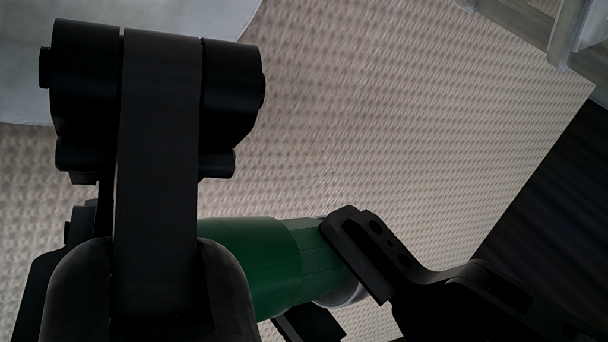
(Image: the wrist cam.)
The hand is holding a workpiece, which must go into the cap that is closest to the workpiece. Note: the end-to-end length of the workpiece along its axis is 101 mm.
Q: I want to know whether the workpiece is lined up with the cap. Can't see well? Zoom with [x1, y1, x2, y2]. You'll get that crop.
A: [190, 132, 400, 342]
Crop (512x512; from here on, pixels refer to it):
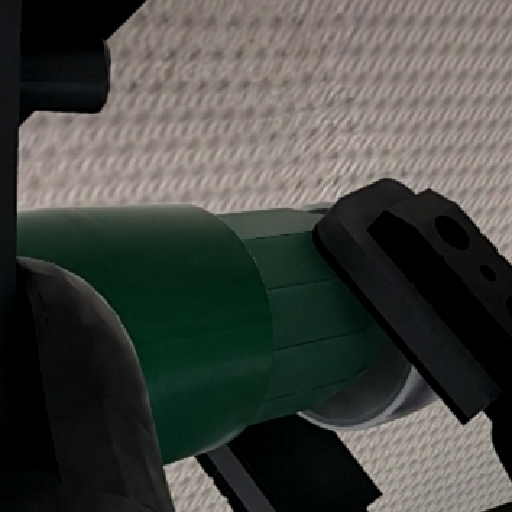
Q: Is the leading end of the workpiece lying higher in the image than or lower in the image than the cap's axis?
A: Higher
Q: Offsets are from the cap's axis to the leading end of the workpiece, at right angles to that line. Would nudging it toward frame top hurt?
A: Yes
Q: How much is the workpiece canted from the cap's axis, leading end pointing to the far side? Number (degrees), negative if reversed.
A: 0
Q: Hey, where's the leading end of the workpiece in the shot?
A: (319, 301)
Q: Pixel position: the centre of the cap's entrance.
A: (329, 316)
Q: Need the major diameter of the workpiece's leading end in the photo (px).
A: 179
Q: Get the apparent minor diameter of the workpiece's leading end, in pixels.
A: 131
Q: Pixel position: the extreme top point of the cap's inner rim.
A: (309, 216)
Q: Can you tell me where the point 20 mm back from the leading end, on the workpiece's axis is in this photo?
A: (237, 316)
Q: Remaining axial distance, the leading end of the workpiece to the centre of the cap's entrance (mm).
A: 1.7 mm
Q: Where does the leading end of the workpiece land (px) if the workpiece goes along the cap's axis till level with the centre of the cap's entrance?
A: (326, 300)
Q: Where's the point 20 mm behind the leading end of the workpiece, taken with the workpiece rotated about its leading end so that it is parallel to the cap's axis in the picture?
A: (237, 317)
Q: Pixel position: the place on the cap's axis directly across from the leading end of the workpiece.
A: (322, 318)
